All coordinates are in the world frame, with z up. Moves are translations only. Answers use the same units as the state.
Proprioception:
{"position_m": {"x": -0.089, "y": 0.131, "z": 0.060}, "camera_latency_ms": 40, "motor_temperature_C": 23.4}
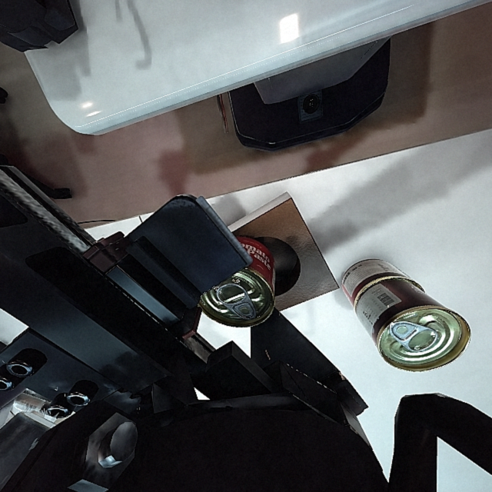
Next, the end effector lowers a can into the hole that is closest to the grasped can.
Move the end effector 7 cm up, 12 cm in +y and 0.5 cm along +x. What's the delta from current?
{"x": 0.005, "y": 0.120, "z": 0.070}
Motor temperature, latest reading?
23.4 C
